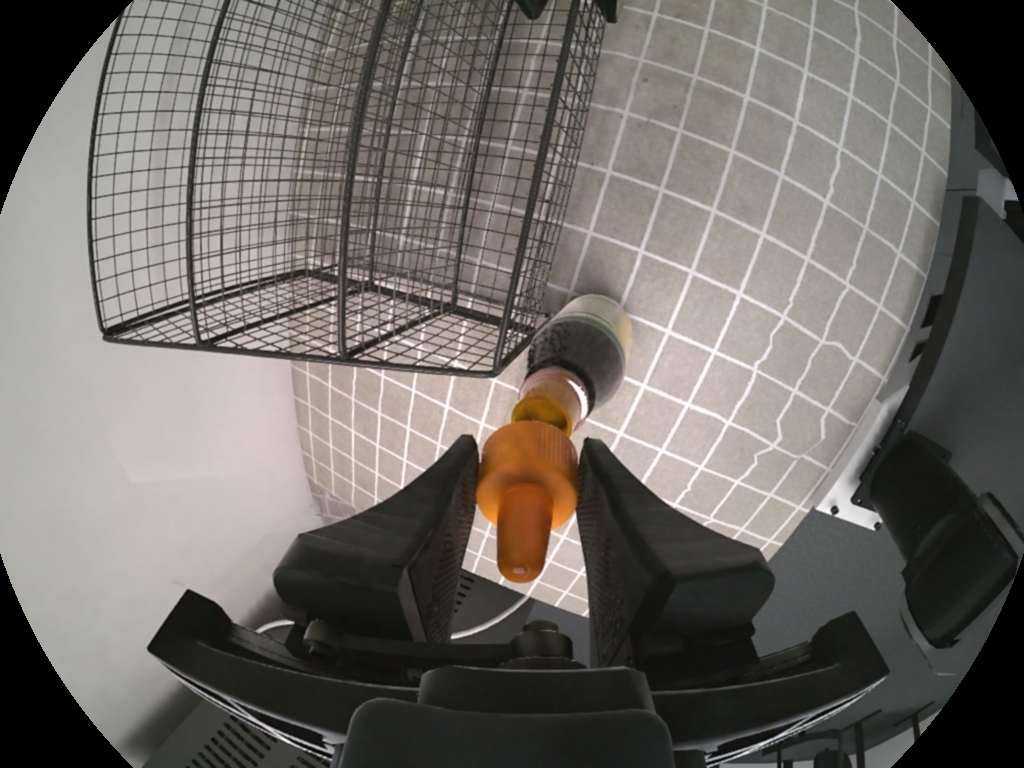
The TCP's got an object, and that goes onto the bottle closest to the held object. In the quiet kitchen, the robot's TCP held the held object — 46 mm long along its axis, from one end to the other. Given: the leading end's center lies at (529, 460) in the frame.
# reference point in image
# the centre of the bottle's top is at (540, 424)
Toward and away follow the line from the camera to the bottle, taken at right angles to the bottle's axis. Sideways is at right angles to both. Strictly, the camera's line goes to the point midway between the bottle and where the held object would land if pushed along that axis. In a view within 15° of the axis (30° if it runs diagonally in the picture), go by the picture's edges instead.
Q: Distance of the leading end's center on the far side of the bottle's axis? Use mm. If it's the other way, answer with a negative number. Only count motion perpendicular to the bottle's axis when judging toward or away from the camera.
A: -2.9
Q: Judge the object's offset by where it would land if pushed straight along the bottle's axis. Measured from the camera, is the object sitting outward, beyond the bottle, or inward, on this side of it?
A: Inward
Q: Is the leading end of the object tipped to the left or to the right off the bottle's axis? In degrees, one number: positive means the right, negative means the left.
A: -14
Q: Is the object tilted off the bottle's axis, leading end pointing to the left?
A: yes
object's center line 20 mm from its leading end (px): (525, 503)
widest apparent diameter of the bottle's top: 63 px
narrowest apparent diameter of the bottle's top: 53 px
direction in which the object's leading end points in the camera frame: [0.09, -0.44, 0.90]
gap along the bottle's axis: 26.7 mm
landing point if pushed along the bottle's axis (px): (550, 422)
